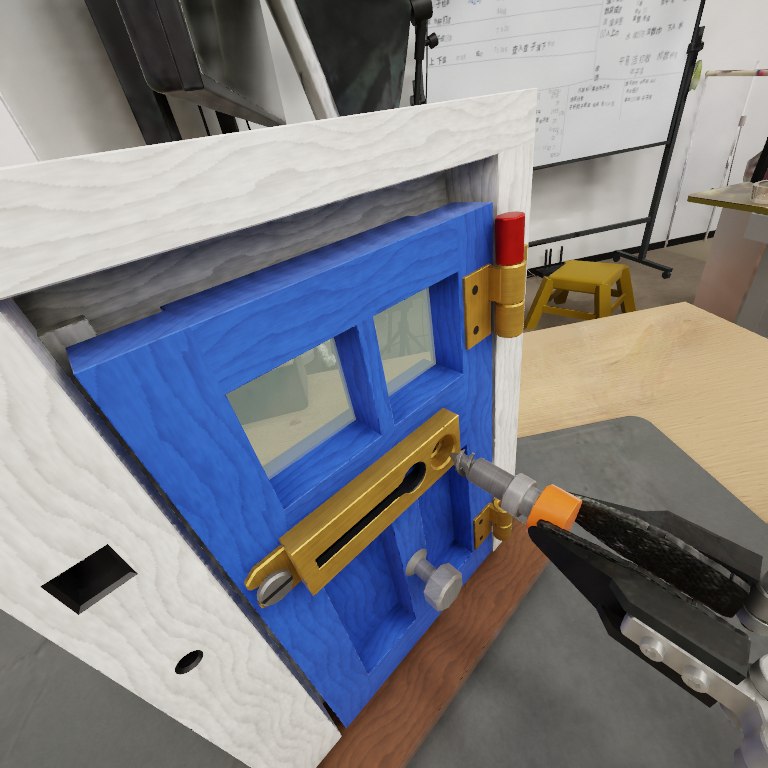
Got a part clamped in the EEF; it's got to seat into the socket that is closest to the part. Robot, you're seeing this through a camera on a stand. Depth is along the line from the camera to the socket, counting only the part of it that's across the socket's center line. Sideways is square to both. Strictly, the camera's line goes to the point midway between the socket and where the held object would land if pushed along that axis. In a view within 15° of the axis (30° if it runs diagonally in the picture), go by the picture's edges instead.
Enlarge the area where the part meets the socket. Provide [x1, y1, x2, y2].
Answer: [380, 380, 530, 530]
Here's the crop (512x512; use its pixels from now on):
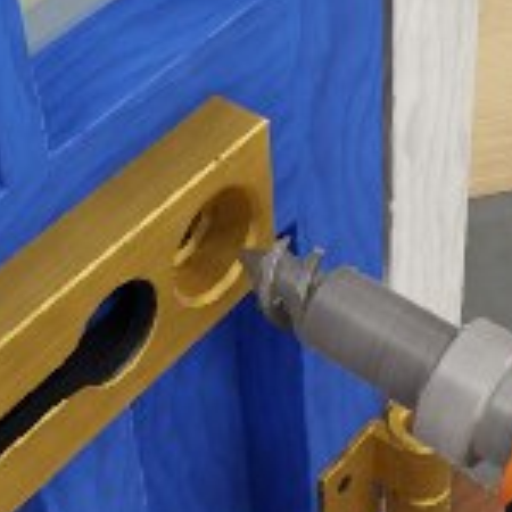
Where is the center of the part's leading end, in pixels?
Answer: (241, 253)
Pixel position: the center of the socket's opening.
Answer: (216, 244)
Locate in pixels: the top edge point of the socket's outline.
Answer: (246, 189)
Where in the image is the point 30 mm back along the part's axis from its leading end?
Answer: (438, 371)
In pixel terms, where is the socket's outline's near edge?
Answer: (188, 228)
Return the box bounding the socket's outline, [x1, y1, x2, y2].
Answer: [175, 186, 254, 300]
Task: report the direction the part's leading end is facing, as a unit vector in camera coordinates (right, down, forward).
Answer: [-0.70, -0.36, 0.62]
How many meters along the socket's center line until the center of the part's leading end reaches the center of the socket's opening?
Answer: 0.0065 m
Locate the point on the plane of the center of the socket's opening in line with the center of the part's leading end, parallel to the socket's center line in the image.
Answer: (204, 233)
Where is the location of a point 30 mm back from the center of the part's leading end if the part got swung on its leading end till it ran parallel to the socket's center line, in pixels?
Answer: (436, 365)
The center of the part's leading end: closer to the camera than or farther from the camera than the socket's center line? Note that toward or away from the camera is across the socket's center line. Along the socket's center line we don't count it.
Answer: Closer
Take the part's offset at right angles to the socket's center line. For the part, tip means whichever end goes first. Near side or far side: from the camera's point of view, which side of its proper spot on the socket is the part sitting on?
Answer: Near side
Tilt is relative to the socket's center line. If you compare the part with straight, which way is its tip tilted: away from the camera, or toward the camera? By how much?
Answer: Toward the camera, 3.8 degrees
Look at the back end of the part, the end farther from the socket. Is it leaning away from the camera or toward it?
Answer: Away
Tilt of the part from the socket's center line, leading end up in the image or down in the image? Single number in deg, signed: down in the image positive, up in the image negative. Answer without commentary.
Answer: -1.1
